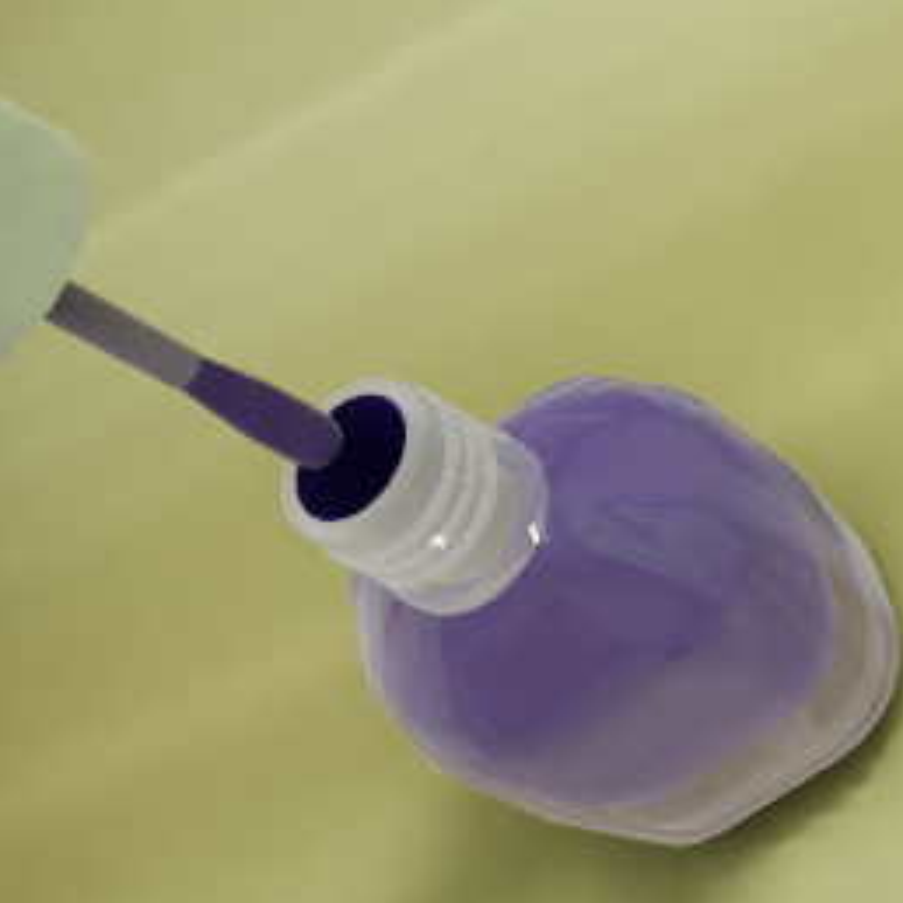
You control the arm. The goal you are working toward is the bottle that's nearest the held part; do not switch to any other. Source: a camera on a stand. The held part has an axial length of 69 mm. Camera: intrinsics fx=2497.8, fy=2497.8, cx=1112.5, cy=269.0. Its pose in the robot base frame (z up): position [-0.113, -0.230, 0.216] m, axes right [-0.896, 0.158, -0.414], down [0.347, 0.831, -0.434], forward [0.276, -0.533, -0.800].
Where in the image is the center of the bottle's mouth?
x=349, y=456
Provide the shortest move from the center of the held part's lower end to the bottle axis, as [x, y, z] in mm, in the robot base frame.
[-0.1, -0.2, 0.0]
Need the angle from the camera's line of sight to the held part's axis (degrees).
52
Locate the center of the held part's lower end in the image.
x=326, y=447
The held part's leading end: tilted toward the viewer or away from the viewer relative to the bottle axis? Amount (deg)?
4° toward
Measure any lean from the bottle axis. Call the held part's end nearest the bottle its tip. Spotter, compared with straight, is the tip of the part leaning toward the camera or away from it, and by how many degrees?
Toward the camera, 4°
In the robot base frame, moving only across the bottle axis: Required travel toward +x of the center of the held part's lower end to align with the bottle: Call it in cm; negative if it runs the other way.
0.0
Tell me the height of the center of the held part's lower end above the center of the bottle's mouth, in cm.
0.2
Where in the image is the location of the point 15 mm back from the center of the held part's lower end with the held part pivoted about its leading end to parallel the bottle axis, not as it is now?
x=165, y=355
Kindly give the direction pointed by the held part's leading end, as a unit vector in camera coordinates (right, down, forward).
[0.48, 0.45, 0.76]
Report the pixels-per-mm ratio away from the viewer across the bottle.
10.2
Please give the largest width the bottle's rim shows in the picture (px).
135
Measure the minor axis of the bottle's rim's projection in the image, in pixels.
91
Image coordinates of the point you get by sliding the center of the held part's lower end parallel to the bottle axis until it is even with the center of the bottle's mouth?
x=347, y=459
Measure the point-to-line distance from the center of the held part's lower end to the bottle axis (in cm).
0.0
